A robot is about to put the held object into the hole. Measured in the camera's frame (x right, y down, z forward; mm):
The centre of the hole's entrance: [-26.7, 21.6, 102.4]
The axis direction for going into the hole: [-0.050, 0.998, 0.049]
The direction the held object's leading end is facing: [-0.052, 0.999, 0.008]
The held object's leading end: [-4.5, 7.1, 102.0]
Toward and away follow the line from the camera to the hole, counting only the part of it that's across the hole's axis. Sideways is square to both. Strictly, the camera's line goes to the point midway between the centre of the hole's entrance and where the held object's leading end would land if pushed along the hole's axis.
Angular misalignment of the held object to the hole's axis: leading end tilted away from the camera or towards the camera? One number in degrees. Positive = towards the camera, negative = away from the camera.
2

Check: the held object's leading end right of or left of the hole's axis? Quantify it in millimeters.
right, 21.3 mm

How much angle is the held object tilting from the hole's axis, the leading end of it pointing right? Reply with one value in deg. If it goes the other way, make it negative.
0
